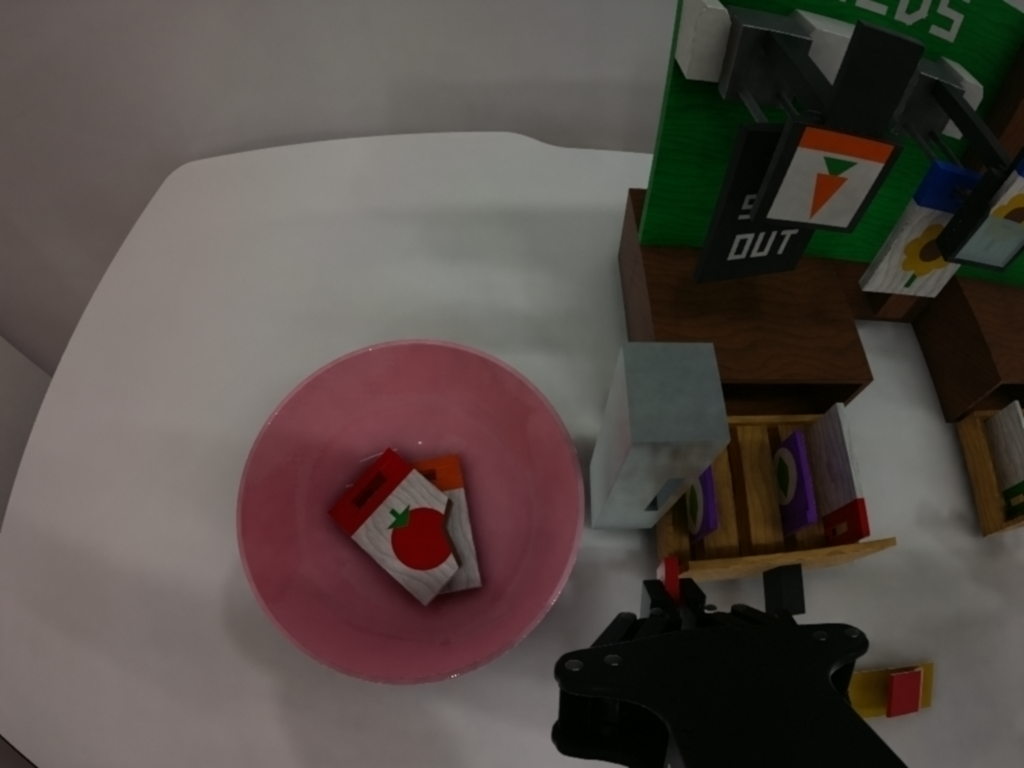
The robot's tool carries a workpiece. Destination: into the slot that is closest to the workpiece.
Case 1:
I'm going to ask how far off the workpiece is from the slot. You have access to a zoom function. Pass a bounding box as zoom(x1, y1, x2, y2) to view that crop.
zoom(590, 430, 760, 600)
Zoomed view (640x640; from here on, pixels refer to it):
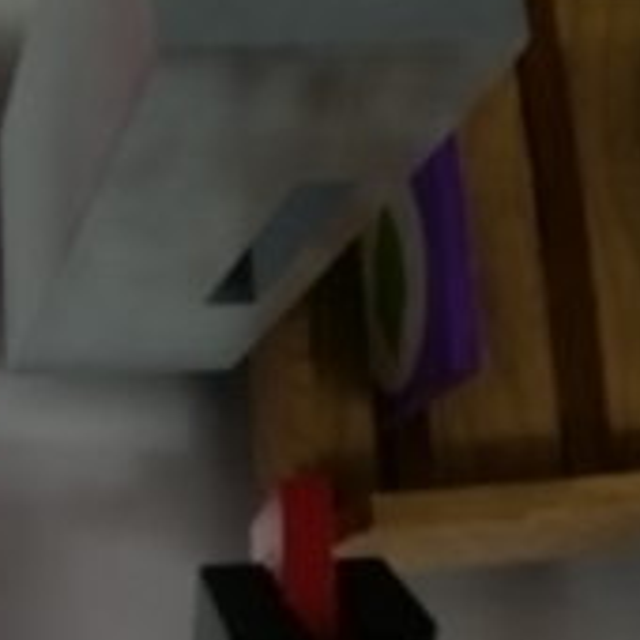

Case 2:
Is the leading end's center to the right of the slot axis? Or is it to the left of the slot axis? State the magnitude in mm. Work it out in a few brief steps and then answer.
Leading end at (286, 503), slot at (273, 250)
Gap along the axis ≈ 27.6 mm
Pushed straight in, it lands at (270, 261)
Its miss has a component of 3.8 px to the left
Scale that way ≈ 8.9 px/mm
Offset = 3.8 / 8.9 = 0.4 mm
Final answer: 0.4 mm left

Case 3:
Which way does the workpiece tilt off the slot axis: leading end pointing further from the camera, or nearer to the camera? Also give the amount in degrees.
1 degree nearer

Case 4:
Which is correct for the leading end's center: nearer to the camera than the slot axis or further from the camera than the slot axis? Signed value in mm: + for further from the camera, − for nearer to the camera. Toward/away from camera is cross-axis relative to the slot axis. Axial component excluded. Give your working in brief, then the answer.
Leading end at (286, 503), slot at (273, 250)
Gap along the axis ≈ 27.6 mm
Pushed straight in, it lands at (270, 261)
Its miss has a component of 10.4 px further from the camera
Scale that way ≈ 2.26 px/mm
Offset = 10.4 / 2.26 = 4.6 mm
Final answer: 4.6

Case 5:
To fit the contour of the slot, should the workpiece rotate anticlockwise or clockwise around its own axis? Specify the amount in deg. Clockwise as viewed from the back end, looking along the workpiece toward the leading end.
9 degrees clockwise

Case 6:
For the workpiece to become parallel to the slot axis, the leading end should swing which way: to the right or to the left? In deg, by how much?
1 degree left
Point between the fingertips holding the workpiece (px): (277, 629)
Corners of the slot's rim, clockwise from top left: (296, 182), (362, 180), (254, 304), (200, 306)
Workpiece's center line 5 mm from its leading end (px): (288, 548)
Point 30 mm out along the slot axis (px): (291, 519)
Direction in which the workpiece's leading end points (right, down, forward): [0.03, -0.89, 0.45]
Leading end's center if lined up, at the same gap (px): (290, 497)
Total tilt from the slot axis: 1 degree
